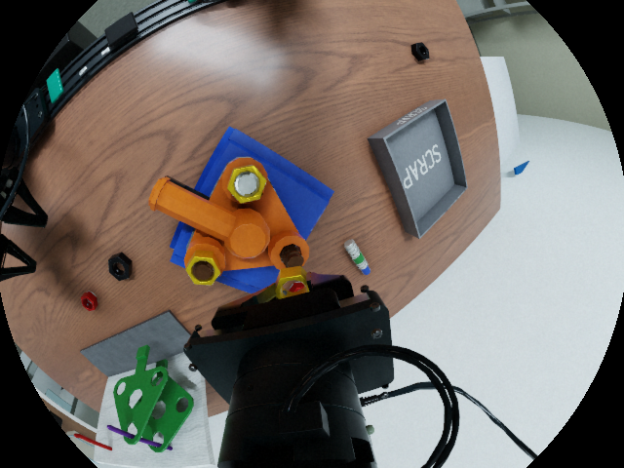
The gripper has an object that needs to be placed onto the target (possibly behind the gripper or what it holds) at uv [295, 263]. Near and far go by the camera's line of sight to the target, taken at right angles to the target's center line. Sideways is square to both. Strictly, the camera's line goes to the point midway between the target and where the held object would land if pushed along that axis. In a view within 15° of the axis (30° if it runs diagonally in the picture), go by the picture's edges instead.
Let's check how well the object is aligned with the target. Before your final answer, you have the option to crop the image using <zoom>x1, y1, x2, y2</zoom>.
<zoom>230, 240, 330, 340</zoom>
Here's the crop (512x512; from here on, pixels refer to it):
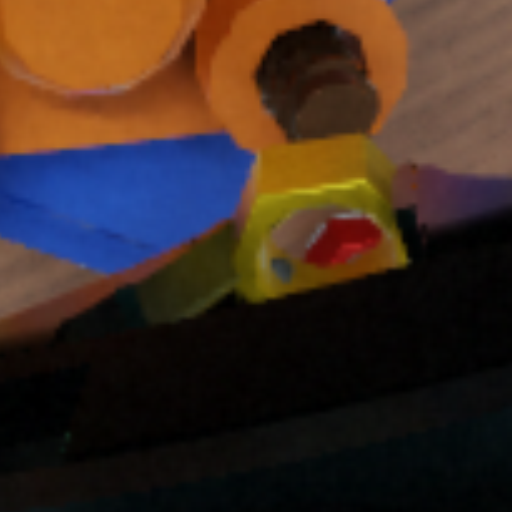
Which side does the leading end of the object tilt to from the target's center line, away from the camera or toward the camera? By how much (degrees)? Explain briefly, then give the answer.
Leading end at (327, 212)
10 mm back along its center line: (327, 245)
If it were straight, that would be at (344, 244)
The difference has a component of 6.5 px toward the camera
At about 4.74 px/mm, that's 6.5 / 4.74 = 1.4 mm
Its rear end leans asin(1.4 / 10) = 8° that way, so its leading end points away from the camera
Answer: Away, 8°
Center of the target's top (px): (336, 121)
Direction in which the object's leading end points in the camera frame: [-0.09, -0.34, 0.94]
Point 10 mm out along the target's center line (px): (352, 146)
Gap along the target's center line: 26.5 mm
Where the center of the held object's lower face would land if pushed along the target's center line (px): (286, 141)
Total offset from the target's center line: 10.4 mm
